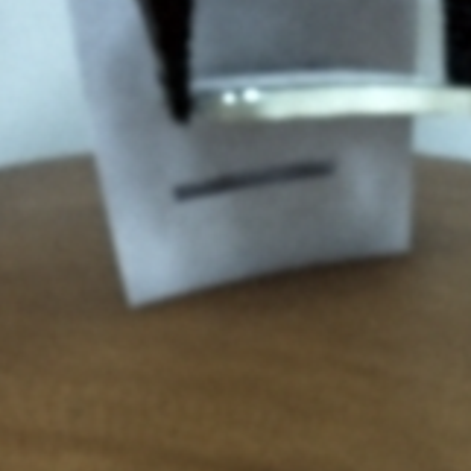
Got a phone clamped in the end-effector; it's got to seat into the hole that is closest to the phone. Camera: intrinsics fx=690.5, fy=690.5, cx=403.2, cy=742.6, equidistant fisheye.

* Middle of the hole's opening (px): (247, 82)
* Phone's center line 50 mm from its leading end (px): (270, 84)
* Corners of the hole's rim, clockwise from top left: (157, 89), (334, 63), (334, 81), (160, 107)
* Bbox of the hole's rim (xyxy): [157, 63, 334, 107]
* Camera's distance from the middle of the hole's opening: 33.2 cm
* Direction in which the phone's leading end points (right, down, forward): [-0.37, -0.79, 0.49]
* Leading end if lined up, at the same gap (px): (248, 82)
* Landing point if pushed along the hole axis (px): (244, 82)
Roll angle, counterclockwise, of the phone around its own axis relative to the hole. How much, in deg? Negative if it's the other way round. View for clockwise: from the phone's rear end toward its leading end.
-3.4
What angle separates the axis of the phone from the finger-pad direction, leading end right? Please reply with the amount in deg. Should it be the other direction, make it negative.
0.9
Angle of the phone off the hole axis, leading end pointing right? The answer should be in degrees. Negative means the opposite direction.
-1.2
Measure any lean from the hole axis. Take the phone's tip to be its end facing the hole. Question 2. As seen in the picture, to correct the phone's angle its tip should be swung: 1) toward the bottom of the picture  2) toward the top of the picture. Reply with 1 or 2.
2
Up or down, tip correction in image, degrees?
Up 6.0°
